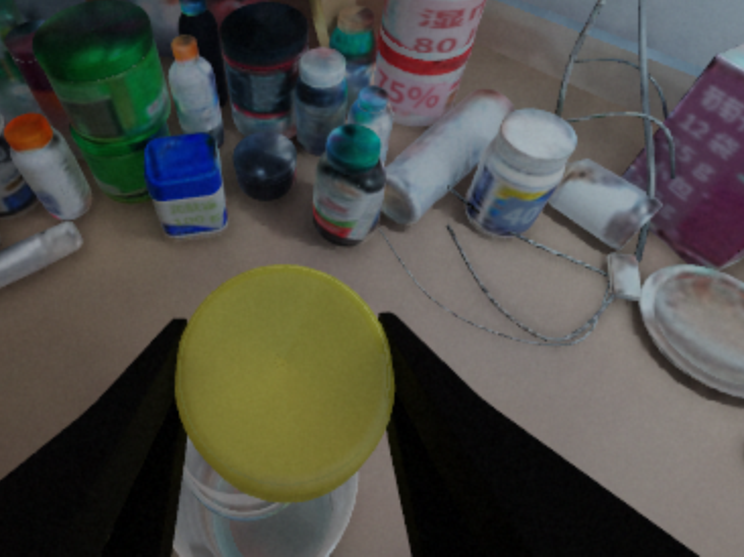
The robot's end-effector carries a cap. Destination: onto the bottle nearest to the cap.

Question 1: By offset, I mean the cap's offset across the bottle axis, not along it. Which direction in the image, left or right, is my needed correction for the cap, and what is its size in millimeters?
Left, 12.4 mm
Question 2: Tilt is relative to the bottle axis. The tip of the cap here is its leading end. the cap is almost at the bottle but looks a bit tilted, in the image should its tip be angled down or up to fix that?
its tip should be angled down.
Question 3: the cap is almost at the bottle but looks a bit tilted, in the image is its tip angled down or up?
its tip is angled up.
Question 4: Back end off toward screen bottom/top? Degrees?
Toward screen bottom, 3°
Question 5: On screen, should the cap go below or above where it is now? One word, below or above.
above
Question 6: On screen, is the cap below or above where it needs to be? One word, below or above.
below
